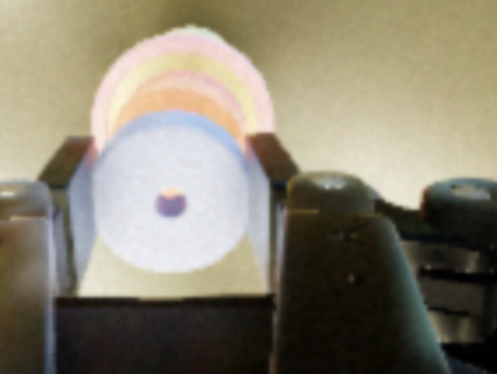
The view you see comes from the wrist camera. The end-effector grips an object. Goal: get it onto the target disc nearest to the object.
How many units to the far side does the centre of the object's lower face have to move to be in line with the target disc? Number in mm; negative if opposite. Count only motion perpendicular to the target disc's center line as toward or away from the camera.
0
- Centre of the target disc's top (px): (176, 156)
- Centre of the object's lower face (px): (171, 182)
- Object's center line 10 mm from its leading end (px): (171, 202)
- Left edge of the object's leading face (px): (92, 174)
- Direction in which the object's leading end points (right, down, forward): [0.02, -0.40, 0.91]
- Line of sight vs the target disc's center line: 23 degrees
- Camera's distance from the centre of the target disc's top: 15.0 cm
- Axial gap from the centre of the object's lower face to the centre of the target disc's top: 16 mm
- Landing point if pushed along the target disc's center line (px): (174, 156)
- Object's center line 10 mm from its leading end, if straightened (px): (168, 202)
